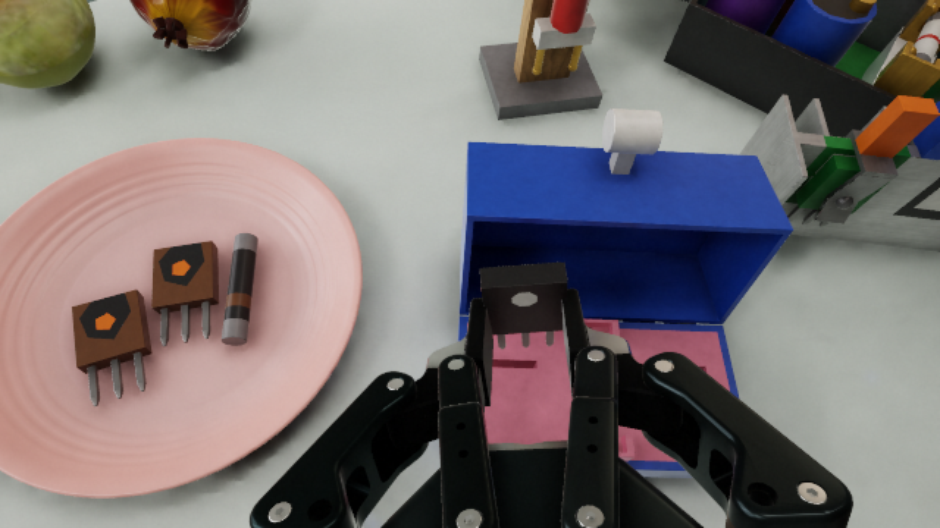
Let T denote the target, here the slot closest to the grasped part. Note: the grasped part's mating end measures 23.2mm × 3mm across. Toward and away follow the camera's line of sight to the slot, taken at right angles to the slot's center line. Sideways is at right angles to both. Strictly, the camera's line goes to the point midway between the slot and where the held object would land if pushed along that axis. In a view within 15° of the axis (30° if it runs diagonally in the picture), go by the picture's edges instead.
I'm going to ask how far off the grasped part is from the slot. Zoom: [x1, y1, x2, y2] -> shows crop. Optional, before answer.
[440, 240, 600, 400]
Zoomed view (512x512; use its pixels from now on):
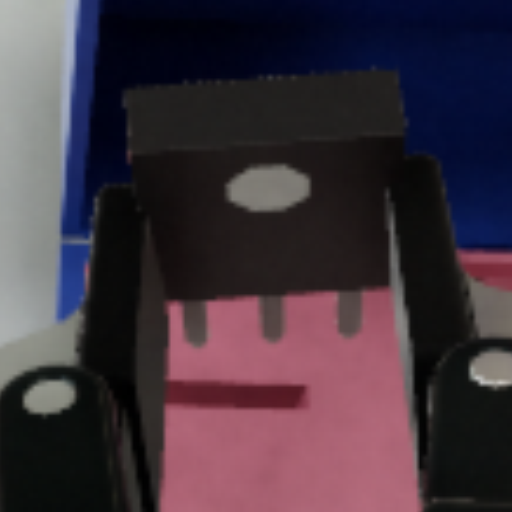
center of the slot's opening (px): (226, 395)
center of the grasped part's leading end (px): (273, 340)
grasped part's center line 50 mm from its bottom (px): (264, 130)
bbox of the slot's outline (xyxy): [144, 378, 308, 411]
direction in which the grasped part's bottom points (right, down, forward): [0.10, 0.59, 0.80]
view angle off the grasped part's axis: 27°
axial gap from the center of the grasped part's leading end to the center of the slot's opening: 34.5 mm
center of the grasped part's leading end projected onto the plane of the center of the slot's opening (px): (240, 422)
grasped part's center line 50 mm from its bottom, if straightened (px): (338, 176)
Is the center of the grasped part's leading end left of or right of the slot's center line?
right
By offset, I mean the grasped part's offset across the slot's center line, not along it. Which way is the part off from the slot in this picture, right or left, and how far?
Right, 3.3 mm
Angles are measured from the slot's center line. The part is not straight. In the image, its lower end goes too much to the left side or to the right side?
right
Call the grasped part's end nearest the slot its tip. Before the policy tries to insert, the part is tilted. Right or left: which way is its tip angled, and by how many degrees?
Right, 11 degrees
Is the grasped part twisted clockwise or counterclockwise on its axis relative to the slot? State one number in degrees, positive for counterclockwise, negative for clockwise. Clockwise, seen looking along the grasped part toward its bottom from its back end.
+2
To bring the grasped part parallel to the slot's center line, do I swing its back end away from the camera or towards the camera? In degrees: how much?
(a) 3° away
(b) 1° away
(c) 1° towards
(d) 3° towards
d
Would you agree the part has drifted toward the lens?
Yes
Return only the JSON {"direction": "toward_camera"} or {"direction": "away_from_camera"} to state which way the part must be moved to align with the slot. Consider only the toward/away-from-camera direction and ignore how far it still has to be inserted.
{"direction": "away_from_camera"}
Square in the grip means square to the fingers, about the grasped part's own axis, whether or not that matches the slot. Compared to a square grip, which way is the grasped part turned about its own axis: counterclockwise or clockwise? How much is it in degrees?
counterclockwise, 1°
